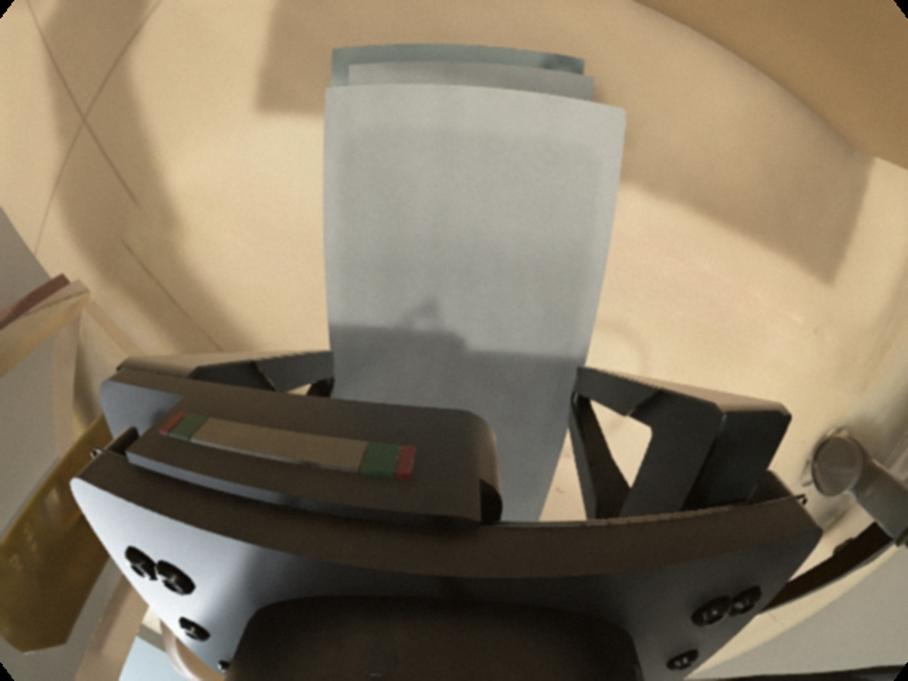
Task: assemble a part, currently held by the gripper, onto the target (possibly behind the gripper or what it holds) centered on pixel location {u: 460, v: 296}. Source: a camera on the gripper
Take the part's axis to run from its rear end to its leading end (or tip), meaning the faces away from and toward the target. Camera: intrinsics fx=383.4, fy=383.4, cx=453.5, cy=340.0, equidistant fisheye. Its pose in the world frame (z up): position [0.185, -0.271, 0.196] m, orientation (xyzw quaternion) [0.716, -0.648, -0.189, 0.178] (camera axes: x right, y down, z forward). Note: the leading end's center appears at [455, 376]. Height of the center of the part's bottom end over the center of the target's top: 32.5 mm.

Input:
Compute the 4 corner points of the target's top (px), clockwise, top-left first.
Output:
[347, 63], [596, 75], [534, 457], [371, 448]
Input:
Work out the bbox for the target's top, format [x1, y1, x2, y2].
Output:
[347, 63, 596, 457]
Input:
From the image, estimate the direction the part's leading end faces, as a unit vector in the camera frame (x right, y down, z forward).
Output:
[0.05, -0.43, 0.90]
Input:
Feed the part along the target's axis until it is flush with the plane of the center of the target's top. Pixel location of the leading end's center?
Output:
[458, 329]
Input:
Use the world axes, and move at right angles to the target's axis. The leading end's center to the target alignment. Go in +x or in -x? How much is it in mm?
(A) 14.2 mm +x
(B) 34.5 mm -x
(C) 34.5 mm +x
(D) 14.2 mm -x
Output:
A
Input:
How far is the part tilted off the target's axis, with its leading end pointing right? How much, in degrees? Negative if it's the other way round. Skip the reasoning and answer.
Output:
1
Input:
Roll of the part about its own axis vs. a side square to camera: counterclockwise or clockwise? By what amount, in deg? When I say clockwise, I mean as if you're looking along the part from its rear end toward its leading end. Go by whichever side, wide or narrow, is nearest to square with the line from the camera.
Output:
1° counterclockwise
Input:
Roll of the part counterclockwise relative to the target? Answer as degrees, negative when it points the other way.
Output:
-1
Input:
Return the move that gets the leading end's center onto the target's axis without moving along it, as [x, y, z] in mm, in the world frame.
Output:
[14.2, 0.3, 0.0]
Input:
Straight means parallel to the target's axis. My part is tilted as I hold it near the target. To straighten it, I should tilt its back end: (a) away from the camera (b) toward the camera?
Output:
a
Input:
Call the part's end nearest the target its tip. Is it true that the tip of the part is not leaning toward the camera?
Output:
Yes
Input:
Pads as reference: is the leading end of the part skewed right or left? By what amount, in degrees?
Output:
Can't tell exactly from this view: probably between 7° left and 44° right. A closer look or another angle would help.
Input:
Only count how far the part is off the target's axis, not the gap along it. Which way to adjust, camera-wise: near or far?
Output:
Near.
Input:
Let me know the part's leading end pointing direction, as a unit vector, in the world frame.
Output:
[-0.08, -0.02, -1.00]
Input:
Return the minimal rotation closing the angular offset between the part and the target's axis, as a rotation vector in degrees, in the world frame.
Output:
[1, -4, 0]
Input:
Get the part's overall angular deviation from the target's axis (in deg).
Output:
5
